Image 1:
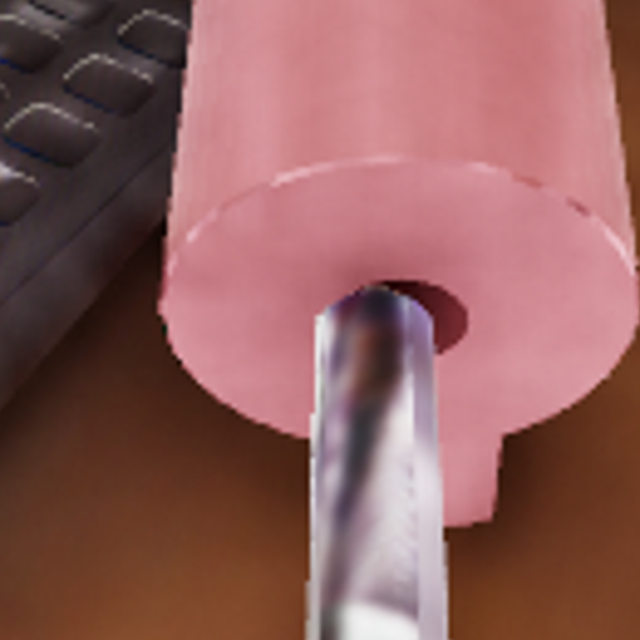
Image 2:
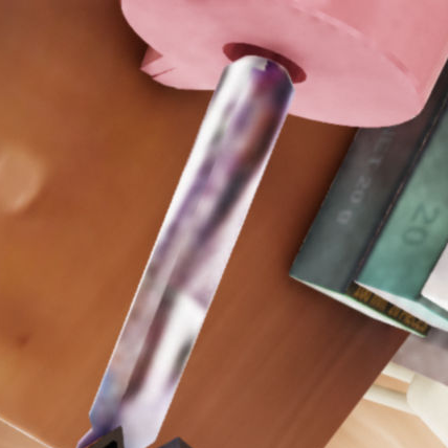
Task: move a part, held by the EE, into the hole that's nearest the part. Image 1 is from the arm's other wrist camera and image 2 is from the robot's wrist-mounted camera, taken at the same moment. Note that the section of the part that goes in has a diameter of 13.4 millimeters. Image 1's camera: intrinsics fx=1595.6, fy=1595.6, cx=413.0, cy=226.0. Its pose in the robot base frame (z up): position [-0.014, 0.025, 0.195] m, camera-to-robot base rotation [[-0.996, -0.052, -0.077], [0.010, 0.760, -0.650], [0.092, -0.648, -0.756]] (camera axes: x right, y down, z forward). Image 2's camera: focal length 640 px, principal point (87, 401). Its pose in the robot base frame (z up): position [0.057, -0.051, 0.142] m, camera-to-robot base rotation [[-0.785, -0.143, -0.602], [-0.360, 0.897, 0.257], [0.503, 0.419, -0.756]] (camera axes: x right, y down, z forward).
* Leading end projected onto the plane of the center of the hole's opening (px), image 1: (375, 298)
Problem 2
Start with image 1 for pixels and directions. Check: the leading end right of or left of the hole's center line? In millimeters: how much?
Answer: Left, 3 mm
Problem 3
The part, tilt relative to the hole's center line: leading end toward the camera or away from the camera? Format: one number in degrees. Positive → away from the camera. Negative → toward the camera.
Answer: 1
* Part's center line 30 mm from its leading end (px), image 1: (377, 544)
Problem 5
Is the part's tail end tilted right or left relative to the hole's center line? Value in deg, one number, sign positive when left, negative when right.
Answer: -1
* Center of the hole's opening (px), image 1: (400, 322)
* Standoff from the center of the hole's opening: 2 mm
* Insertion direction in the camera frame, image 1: [-0.01, -0.76, 0.65]
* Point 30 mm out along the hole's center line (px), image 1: (402, 553)
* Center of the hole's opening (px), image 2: (263, 63)
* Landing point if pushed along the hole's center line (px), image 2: (269, 55)
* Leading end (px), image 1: (374, 310)
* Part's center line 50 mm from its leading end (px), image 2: (156, 340)
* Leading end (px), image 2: (265, 66)
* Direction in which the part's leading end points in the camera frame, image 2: [0.34, -0.91, -0.25]
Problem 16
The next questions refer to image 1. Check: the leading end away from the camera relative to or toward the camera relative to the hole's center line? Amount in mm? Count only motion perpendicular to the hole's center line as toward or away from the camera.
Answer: Toward, 4 mm
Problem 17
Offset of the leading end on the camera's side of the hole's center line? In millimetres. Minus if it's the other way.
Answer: 4
